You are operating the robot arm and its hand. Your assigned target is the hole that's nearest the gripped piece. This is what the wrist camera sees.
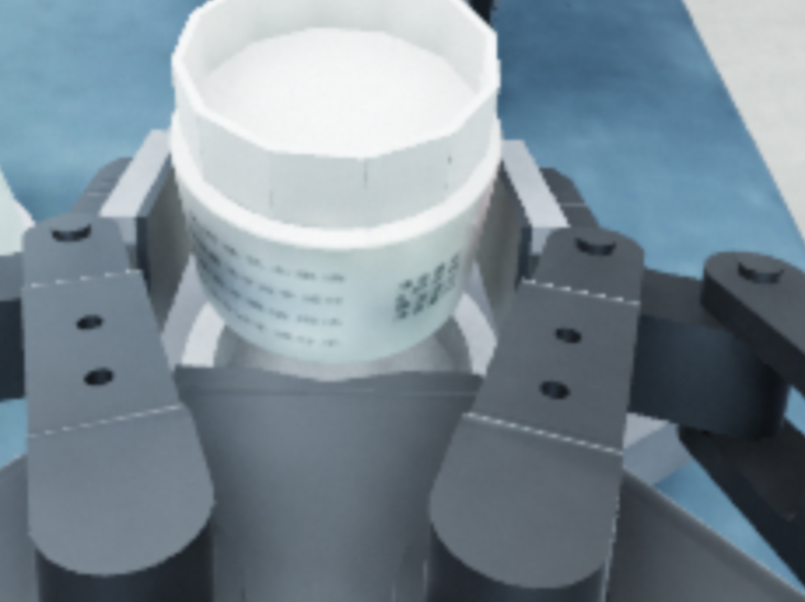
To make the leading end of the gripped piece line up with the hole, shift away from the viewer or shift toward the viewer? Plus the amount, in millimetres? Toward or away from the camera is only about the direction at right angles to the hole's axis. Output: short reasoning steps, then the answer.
Leading end at (333, 250), hole at (342, 359)
Gap along the axis ≈ 38.1 mm
Pushed straight in, it lands at (330, 377)
Its miss has a component of 18.0 px toward the viewer
Scale that way ≈ 4.16 px/mm
Offset = 18.0 / 4.16 = 4.3 mm
Answer: 4.3 mm away

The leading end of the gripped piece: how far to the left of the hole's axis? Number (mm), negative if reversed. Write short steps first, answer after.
Leading end at (333, 250), hole at (342, 359)
Gap along the axis ≈ 38.1 mm
Pushed straight in, it lands at (330, 377)
Its miss has a component of 11.2 px to the left
Scale that way ≈ 4.86 px/mm
Offset = 11.2 / 4.86 = 2.3 mm
Answer: 2.3

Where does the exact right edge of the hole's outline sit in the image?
(471, 363)

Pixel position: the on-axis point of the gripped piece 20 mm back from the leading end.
(335, 168)

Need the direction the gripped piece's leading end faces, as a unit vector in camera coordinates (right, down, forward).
[-0.01, 0.78, 0.63]
